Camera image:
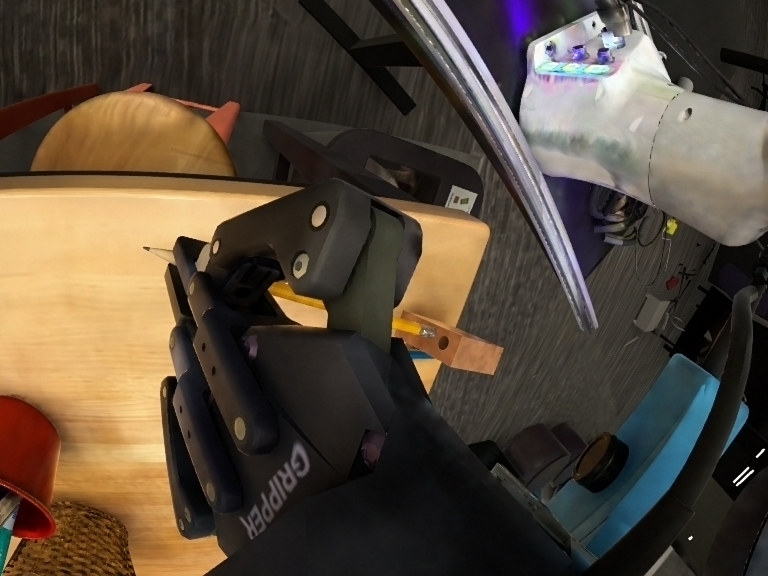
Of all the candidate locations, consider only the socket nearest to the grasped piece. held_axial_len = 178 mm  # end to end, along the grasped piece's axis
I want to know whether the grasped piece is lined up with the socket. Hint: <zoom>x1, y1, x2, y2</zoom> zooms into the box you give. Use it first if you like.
<zoom>360, 280, 460, 380</zoom>
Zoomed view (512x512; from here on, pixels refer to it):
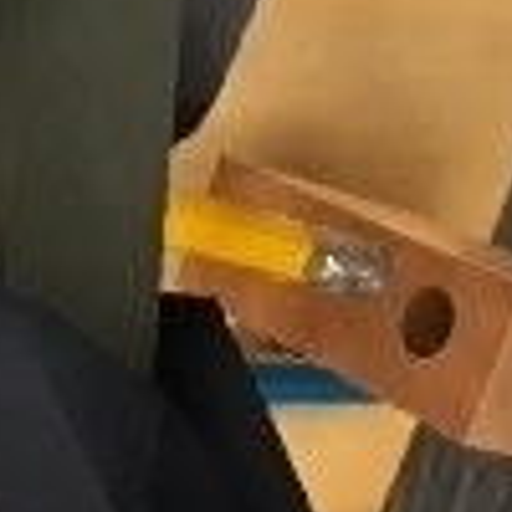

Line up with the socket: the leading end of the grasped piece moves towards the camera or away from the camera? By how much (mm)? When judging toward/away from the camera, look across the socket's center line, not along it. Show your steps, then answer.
Leading end at [367, 271], socket at [427, 322]
Gap along the axis ≈ 10.0 mm
Pushed straight in, it lands at [420, 286]
Its miss has a component of 16.5 px away from the camera
Scale that way ≈ 5.42 px/mm
Offset = 16.5 / 5.42 = 3.0 mm
Final answer: 3.0 mm towards
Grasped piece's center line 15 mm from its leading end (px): [288, 250]
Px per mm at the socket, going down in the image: 7.7
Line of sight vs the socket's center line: 44°
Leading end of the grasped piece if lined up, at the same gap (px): [374, 308]
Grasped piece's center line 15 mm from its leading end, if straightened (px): [282, 248]
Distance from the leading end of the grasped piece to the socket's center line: 5.3 mm
